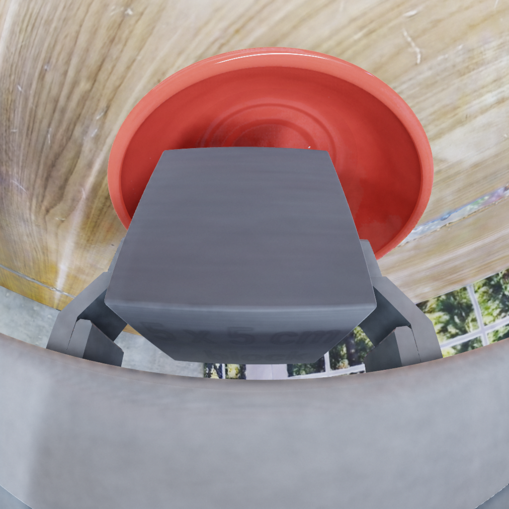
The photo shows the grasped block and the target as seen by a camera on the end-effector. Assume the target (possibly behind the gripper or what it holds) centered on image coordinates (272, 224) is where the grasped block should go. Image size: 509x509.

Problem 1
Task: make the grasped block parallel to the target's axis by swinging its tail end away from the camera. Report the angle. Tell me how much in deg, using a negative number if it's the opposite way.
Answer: 4.6
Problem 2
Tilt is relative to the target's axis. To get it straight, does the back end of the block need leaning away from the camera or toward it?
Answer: Away from the camera
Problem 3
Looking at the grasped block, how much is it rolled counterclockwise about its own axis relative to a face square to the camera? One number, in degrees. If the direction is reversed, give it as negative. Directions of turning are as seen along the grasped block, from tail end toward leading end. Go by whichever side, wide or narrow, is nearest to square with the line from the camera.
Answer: 2.3
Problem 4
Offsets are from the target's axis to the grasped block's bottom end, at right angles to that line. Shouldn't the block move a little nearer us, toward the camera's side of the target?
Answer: No
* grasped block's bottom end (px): [245, 206]
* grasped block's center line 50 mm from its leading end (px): [241, 336]
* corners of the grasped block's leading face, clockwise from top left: [163, 149], [328, 149], [303, 248], [190, 247]
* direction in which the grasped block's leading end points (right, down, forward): [0.00, -0.82, 0.58]
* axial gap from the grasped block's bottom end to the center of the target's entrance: 11.3 mm
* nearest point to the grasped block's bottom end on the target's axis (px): [273, 243]
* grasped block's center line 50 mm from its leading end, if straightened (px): [240, 339]
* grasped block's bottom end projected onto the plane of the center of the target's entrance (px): [246, 186]
